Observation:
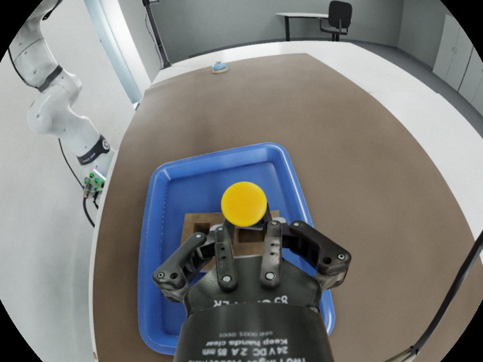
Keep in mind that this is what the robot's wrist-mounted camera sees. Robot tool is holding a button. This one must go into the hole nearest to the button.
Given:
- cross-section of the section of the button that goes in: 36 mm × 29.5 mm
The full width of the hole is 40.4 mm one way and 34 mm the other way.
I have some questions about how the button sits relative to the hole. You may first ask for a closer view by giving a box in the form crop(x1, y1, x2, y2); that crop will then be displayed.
crop(210, 160, 320, 270)
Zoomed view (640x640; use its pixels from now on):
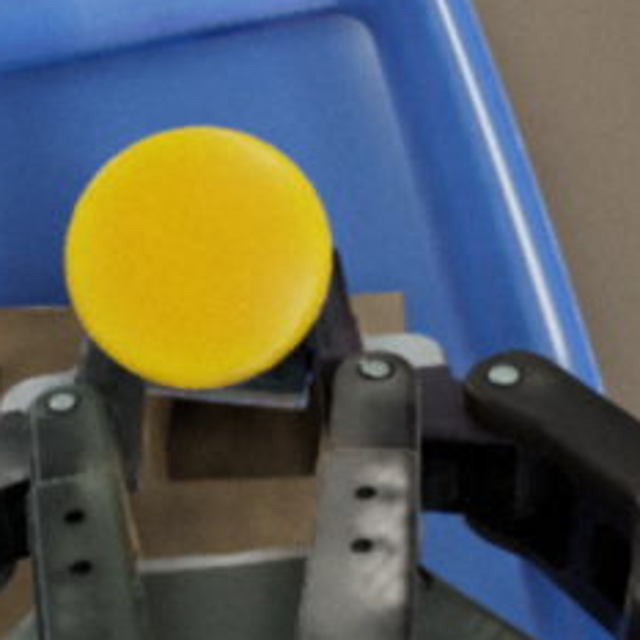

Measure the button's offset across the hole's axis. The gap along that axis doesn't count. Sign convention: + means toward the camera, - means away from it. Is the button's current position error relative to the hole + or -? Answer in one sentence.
The error is -.

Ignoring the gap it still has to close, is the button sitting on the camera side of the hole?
No

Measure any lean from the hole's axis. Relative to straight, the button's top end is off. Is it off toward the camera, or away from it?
toward

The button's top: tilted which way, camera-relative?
Toward the camera.

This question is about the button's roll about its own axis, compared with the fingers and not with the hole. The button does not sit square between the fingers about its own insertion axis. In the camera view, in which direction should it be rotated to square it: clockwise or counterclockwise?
Counterclockwise

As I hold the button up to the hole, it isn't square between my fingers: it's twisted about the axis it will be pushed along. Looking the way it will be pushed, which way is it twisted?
Clockwise

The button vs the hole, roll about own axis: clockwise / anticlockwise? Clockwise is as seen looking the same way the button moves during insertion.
Clockwise

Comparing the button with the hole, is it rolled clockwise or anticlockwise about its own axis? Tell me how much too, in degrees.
7° clockwise
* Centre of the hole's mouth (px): [234, 408]
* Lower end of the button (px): [235, 337]
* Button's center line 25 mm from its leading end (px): [225, 316]
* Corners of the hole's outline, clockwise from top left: [150, 344], [321, 337], [325, 476], [144, 480]
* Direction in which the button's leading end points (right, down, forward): [0.12, 0.35, 0.93]
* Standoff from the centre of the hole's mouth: 2.75 cm
